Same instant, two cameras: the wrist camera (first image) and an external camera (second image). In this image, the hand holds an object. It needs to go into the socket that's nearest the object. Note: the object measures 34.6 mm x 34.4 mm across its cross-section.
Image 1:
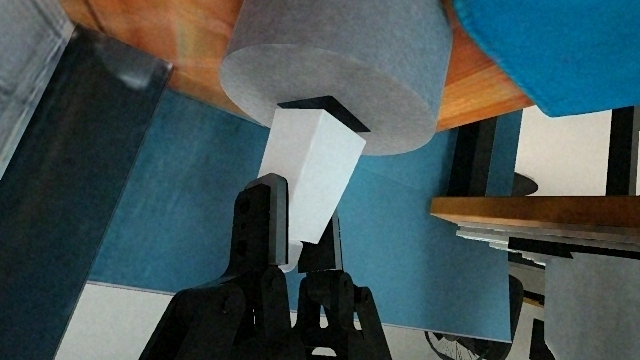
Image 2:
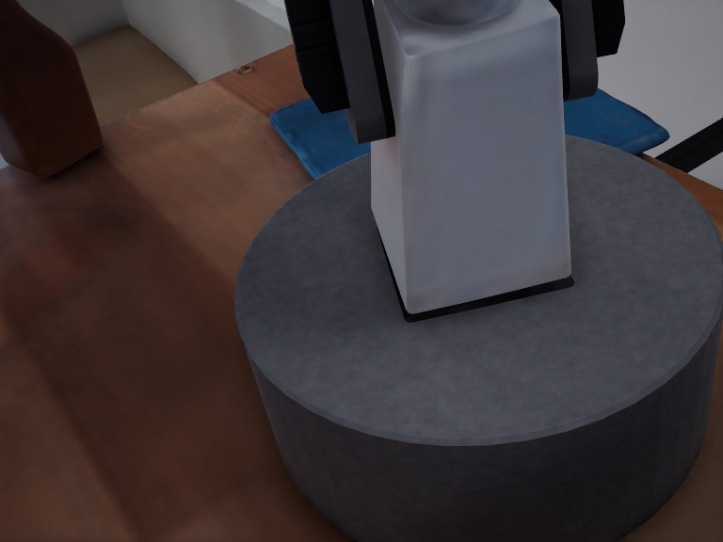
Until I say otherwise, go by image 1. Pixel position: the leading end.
(321, 124)
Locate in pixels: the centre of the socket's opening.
(324, 117)
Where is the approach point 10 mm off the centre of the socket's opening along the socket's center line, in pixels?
(319, 136)
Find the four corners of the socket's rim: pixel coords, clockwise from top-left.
(275, 103), (331, 95), (372, 131), (319, 134)
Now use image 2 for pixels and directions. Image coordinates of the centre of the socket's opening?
(469, 252)
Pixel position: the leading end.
(465, 240)
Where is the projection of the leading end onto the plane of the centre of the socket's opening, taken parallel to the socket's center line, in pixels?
(467, 253)
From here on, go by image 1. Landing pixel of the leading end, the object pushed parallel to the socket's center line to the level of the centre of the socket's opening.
(323, 117)
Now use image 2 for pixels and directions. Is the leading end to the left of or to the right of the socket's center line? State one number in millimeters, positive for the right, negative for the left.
-0.4
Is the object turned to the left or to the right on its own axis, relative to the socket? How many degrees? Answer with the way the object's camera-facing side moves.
right, 2°
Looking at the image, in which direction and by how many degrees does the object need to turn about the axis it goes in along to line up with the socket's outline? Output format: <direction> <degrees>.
clockwise 2
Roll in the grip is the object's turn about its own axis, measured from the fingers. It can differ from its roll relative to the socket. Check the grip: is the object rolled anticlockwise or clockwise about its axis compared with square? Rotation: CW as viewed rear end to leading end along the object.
anticlockwise
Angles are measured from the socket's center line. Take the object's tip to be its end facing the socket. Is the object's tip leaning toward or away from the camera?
It's leaning away from the camera.
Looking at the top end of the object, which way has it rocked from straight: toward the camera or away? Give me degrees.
Toward the camera, 7°
